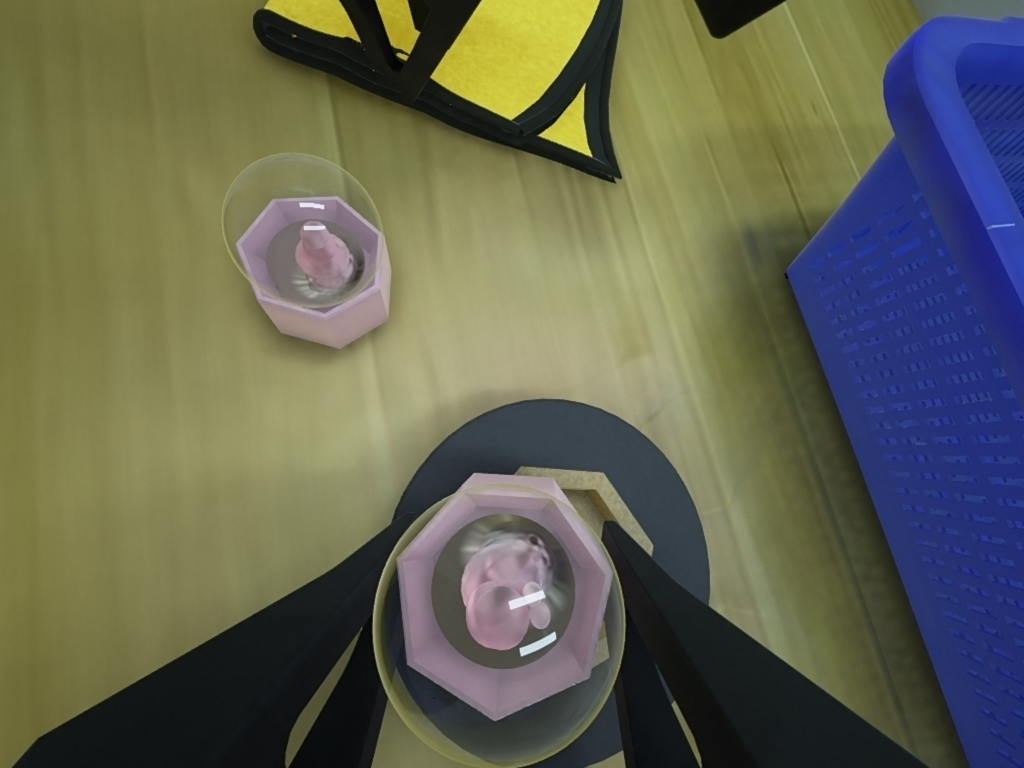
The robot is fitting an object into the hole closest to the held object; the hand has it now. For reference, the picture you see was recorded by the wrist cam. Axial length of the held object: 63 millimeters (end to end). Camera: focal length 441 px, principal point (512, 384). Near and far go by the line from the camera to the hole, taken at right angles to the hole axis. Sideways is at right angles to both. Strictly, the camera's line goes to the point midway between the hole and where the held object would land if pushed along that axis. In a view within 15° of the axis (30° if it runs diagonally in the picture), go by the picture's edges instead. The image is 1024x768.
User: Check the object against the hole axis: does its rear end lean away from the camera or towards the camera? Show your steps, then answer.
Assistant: Leading end at (508, 561)
50 mm back along its center line: (500, 615)
If it were straight, that would be at (579, 599)
The difference has a component of 65.5 px towards the camera
At about 5.87 px/mm, that's 65.5 / 5.87 = 11.2 mm
Its rear end leans asin(11.2 / 50) = 13° that way, so its leading end points away from the camera
Answer: Towards
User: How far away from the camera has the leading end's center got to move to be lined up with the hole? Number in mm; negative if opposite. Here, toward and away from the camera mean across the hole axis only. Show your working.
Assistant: Leading end at (508, 561), hole at (560, 566)
Gap along the axis ≈ 10.6 mm
Pushed straight in, it lands at (499, 556)
Its miss has a component of 60.8 px towards the camera
Scale that way ≈ 3.24 px/mm
Offset = 60.8 / 3.24 = 18.8 mm
Answer: 18.8
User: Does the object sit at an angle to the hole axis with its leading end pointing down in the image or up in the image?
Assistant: Up
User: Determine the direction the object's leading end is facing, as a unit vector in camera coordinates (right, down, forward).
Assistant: [0.02, 0.22, 0.98]
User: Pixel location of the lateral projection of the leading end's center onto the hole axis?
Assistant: (574, 572)
